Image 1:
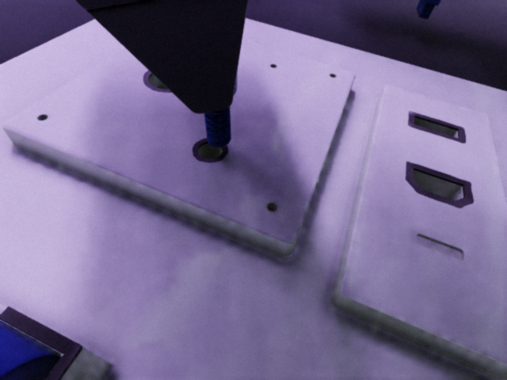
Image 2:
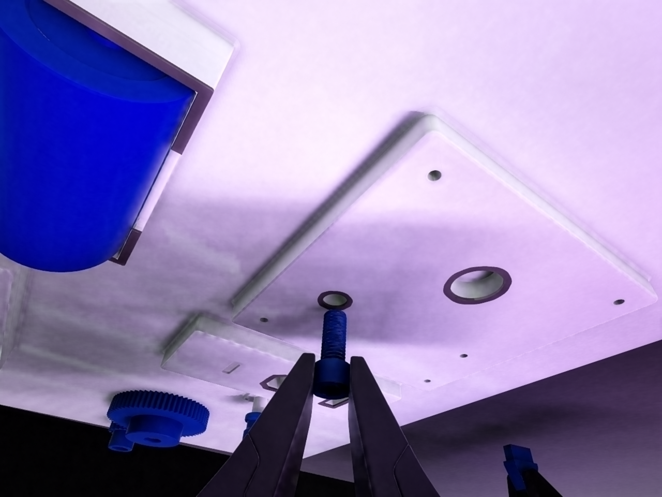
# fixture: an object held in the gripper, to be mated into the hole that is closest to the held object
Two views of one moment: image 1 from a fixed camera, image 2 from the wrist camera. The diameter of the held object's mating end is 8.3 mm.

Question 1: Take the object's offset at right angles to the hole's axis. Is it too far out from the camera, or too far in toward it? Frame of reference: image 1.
Too far out from the camera, 0.8 mm.
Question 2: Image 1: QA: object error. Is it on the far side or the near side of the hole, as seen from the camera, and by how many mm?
Far side, 0.8 mm
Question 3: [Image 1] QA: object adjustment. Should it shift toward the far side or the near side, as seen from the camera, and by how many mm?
Near side, 0.8 mm
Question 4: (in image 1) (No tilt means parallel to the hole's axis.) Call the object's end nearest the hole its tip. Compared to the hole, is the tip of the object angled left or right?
Right.
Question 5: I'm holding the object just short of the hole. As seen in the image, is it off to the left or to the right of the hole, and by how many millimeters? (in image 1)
To the right, 3.1 mm
